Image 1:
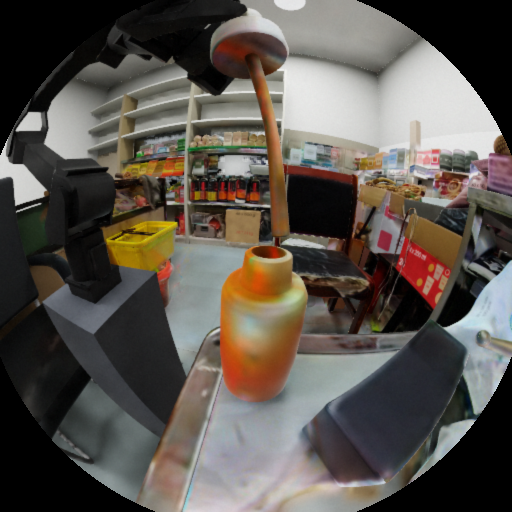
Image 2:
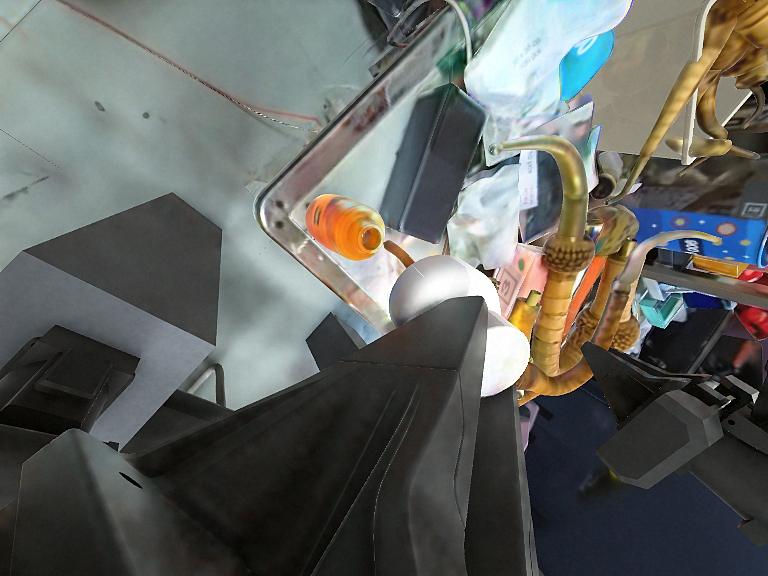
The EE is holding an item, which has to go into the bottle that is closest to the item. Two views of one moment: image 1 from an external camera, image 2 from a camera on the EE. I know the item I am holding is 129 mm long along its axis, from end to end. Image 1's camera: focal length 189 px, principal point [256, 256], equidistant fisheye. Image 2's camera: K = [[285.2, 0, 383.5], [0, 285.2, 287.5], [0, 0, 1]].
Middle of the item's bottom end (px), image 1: [281, 237]
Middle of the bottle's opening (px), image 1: [268, 251]
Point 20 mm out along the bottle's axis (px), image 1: [273, 205]
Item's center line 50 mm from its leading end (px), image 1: [265, 116]
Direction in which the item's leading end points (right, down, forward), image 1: [0.12, 0.97, 0.19]
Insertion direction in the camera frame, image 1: [-0.06, 0.92, 0.39]
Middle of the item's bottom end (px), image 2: [388, 244]
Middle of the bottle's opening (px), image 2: [371, 239]
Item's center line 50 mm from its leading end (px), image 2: [409, 266]
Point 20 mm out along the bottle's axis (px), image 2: [385, 245]
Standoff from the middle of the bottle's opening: 9.2 mm
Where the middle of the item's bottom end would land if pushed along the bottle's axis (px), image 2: [382, 242]
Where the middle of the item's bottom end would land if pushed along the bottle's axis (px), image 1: [278, 259]
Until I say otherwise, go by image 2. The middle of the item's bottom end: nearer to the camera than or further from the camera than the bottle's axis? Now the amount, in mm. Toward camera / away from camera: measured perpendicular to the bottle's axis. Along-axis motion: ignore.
Further, 8.3 mm
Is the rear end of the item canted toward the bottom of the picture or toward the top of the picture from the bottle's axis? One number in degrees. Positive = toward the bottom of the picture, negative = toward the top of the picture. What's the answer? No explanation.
+7
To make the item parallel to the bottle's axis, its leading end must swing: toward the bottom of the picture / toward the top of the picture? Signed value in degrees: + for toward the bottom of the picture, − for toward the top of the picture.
+7
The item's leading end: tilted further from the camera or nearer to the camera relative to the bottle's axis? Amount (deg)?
Further, 14°
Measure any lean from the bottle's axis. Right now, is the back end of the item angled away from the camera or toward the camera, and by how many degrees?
Toward the camera, 14 degrees
